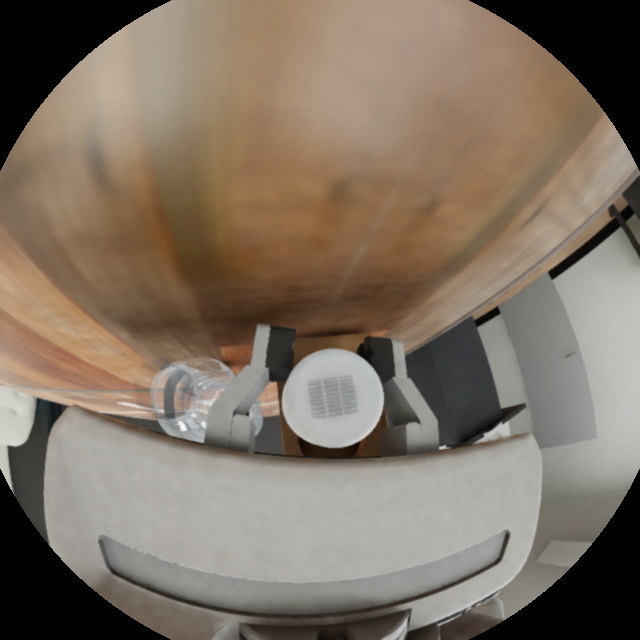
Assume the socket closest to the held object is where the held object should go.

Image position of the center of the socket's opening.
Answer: (332, 439)
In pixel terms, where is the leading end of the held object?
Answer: (325, 401)
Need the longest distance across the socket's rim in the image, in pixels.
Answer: 69 px
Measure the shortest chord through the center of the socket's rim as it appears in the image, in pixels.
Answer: 66 px
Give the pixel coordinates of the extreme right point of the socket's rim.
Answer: (366, 437)
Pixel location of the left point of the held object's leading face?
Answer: (281, 400)
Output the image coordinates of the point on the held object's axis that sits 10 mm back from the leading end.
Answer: (331, 399)
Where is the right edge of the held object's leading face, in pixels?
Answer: (367, 401)
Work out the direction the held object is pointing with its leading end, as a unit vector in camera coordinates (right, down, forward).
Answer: [-0.17, 0.41, 0.90]
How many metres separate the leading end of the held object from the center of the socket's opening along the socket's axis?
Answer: Hard to tell from nearly end-on: roughly 0.0250 to 0.0390 m. A look from the side would settle it.
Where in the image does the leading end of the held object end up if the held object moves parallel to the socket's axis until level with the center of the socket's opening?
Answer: (317, 406)
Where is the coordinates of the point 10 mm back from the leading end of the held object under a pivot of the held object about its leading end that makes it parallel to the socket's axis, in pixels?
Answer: (329, 399)
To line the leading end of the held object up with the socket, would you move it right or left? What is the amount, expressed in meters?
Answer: right, 0.0077 m
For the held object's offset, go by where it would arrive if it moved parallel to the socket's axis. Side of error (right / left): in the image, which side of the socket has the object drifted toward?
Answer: Left
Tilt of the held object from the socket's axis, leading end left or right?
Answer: left
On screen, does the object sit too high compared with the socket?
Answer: Yes
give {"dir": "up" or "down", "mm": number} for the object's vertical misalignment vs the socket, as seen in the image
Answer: {"dir": "up", "mm": 17.3}
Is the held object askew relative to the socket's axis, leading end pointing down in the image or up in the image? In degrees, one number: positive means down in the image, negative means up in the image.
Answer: 1
